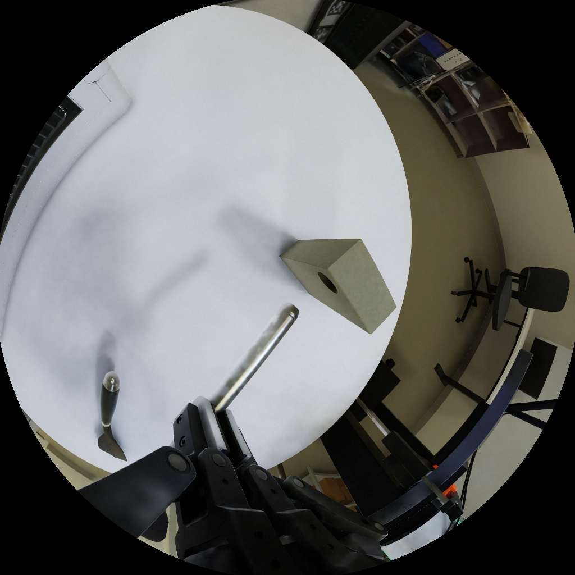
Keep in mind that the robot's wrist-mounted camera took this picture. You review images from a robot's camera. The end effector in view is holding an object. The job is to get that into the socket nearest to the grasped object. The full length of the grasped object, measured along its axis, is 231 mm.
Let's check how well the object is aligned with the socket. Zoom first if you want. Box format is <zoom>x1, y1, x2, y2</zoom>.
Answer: <zoom>230, 240, 360, 370</zoom>
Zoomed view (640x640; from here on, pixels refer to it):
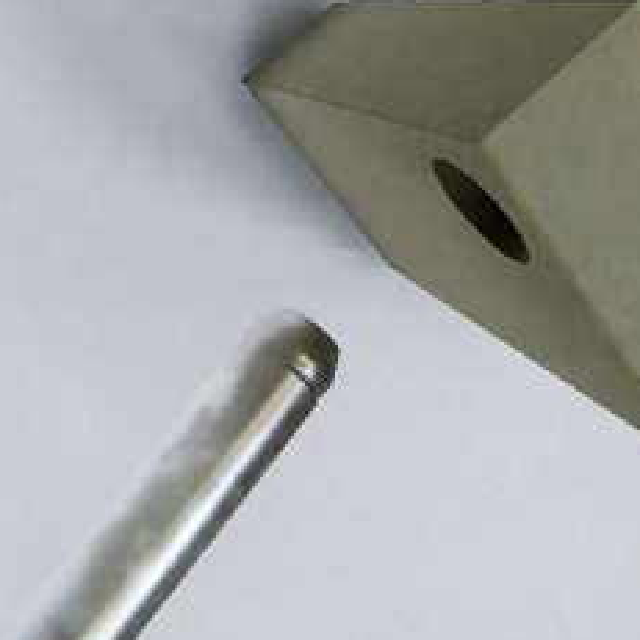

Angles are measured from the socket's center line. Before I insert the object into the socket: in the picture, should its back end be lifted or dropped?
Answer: Lifted

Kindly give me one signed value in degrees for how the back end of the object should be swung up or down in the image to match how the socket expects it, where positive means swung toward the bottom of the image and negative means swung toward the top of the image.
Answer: -12°

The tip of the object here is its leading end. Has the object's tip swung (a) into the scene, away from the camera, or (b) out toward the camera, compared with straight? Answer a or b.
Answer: a

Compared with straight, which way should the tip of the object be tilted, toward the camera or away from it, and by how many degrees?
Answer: Toward the camera, 16°

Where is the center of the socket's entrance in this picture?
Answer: [480, 211]

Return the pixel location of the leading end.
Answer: [314, 323]

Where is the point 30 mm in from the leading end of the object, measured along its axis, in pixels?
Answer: [146, 548]

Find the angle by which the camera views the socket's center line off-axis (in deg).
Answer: 77°

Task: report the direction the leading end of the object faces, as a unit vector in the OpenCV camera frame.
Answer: [0.57, -0.74, 0.36]

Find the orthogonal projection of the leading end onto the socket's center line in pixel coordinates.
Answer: [332, 343]

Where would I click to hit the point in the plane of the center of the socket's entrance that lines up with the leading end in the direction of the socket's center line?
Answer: [462, 193]
